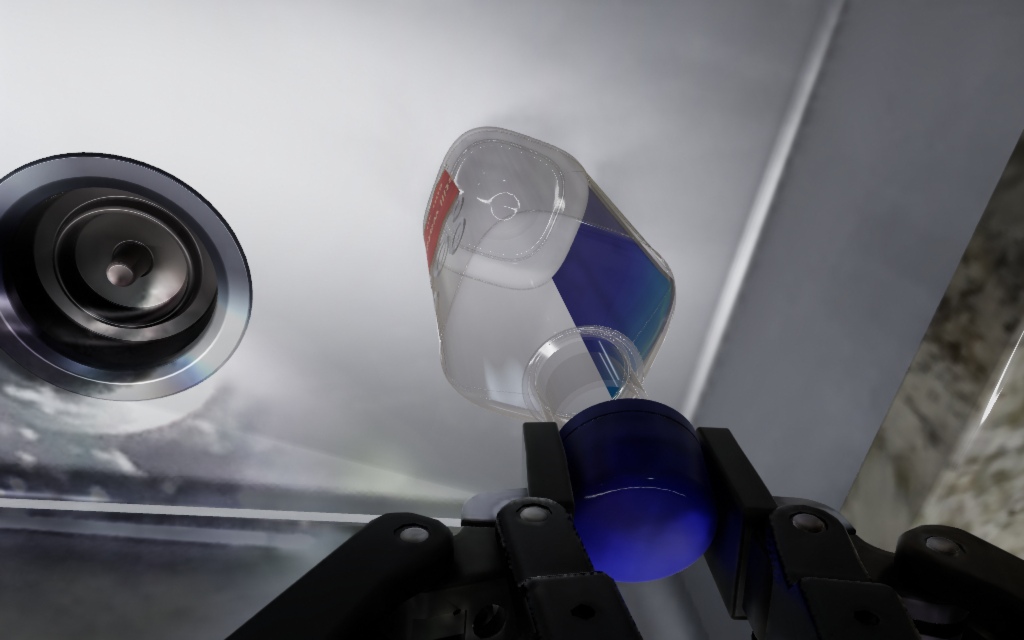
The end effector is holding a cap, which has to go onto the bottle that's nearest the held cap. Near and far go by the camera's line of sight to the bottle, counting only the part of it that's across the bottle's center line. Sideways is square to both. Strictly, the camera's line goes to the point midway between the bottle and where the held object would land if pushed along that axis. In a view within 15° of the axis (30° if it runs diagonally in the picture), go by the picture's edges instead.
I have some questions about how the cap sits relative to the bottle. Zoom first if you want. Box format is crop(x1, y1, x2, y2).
crop(400, 210, 760, 570)
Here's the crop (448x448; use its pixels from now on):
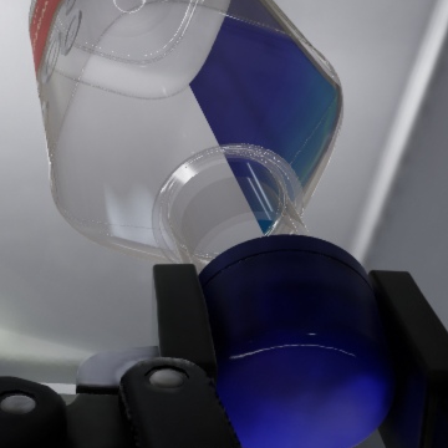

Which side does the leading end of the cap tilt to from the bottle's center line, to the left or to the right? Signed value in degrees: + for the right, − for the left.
11

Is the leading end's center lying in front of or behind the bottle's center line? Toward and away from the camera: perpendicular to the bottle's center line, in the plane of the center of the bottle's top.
In front

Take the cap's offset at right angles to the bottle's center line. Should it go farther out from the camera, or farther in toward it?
Farther out from the camera, 6 mm.

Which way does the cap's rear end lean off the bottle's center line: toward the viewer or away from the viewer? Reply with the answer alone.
Away

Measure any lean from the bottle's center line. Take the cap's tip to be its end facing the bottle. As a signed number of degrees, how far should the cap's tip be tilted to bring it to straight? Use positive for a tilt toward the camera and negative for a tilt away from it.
-4°

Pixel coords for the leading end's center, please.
(279, 304)

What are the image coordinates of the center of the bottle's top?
(253, 268)

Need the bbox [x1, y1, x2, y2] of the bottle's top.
[187, 211, 317, 323]

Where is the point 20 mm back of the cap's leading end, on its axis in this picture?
(294, 396)

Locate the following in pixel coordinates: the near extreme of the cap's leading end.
(248, 238)

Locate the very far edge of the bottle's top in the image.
(275, 316)

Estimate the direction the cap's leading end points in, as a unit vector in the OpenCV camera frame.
[0.00, -0.55, 0.83]

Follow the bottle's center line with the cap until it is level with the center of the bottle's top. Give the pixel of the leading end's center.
(249, 240)

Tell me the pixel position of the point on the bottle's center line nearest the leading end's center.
(283, 334)

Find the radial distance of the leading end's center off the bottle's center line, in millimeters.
6 mm
